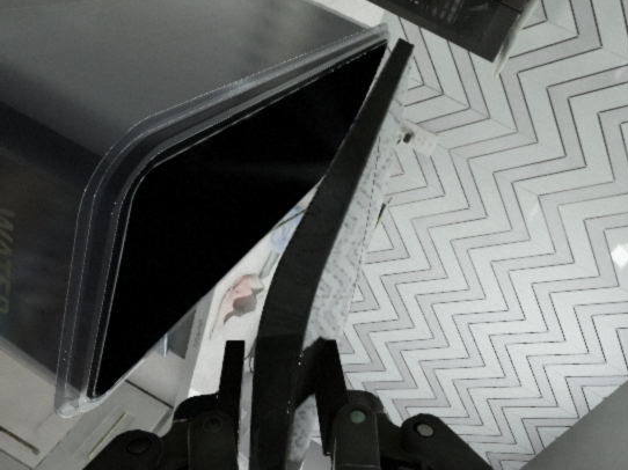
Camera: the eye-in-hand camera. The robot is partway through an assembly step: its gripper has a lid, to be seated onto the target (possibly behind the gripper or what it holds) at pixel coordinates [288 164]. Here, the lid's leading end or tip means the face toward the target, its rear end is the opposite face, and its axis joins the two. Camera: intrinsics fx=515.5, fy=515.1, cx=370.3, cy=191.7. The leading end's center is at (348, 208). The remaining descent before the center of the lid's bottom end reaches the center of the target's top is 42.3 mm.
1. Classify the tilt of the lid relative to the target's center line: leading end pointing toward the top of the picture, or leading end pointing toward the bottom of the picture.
down

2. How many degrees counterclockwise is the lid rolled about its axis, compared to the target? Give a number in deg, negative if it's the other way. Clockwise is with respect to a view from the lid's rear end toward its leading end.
4

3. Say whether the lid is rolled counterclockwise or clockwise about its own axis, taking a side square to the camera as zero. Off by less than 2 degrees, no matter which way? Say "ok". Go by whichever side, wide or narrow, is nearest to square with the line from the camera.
counterclockwise

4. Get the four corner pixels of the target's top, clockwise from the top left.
(121, 160), (396, 28), (338, 165), (73, 435)

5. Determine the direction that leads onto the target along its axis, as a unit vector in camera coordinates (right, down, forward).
[-0.88, -0.47, 0.08]

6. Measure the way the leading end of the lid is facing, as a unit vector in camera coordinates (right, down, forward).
[-0.97, -0.22, 0.07]

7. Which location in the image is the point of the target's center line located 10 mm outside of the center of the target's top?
(303, 172)

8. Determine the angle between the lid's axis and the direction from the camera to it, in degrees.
84

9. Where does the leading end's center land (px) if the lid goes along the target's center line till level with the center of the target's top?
(283, 174)

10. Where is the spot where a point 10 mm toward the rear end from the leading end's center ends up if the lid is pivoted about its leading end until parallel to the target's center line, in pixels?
(363, 216)

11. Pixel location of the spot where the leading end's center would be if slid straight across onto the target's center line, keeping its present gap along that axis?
(353, 199)
